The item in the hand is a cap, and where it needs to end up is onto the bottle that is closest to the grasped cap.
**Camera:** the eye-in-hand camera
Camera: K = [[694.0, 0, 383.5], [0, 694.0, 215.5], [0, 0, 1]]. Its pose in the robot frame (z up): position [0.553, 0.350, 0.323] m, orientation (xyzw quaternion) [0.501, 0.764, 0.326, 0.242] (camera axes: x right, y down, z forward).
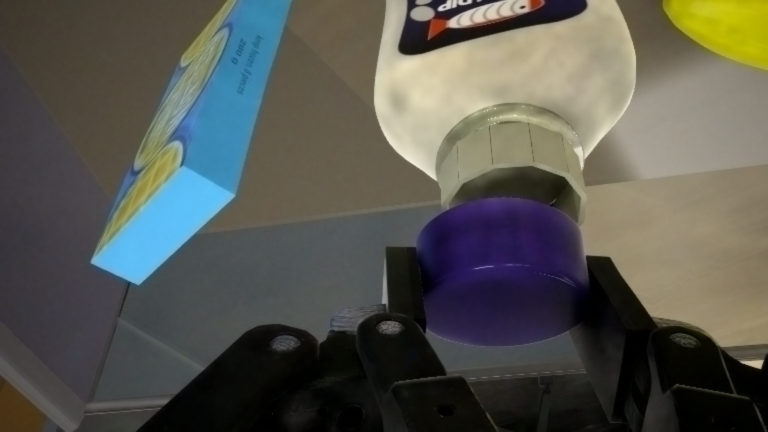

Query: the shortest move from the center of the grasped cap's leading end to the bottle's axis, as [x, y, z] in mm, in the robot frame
[-2.4, 4.4, 0.0]

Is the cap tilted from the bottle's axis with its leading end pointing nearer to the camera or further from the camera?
nearer

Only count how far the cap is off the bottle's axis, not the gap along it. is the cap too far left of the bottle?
yes

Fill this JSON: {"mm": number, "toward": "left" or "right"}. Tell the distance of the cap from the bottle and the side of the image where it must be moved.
{"mm": 5.0, "toward": "right"}

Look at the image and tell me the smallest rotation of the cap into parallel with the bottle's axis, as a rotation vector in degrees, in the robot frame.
[4, -7, 0]

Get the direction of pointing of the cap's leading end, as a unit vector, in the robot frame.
[-0.13, -0.07, -0.99]
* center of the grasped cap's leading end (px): (495, 246)
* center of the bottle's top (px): (513, 214)
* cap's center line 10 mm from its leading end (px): (498, 282)
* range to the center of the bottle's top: 17.7 cm
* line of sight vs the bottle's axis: 48 deg
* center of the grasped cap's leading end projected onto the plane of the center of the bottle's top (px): (493, 215)
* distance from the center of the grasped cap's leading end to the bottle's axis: 5.0 mm
